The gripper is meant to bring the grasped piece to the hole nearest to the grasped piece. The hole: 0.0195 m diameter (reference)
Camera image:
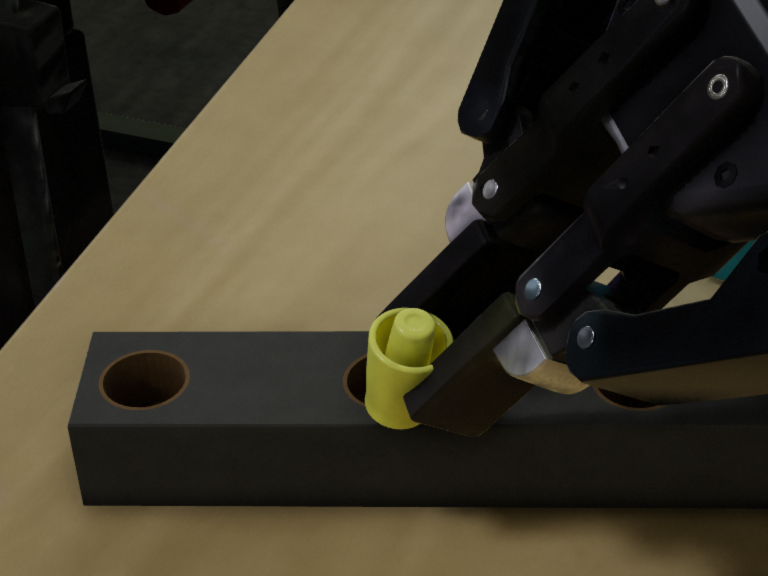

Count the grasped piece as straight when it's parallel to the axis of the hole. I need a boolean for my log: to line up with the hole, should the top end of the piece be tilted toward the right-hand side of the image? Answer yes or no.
no
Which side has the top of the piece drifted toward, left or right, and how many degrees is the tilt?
Right, 10°
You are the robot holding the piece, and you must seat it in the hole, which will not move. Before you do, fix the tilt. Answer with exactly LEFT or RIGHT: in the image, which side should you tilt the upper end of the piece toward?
LEFT
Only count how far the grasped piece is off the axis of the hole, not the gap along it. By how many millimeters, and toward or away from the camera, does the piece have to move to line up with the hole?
13.4 mm away from the camera.
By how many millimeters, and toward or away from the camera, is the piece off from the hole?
13.4 mm toward the camera.
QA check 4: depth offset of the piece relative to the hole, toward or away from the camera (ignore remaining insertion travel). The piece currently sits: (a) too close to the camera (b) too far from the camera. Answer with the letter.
a
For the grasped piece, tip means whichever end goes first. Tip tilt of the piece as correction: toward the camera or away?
As correction, the tip should be tilted 10° toward the camera.
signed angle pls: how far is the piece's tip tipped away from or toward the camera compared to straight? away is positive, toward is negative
+10°
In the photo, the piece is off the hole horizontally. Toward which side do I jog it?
The left side
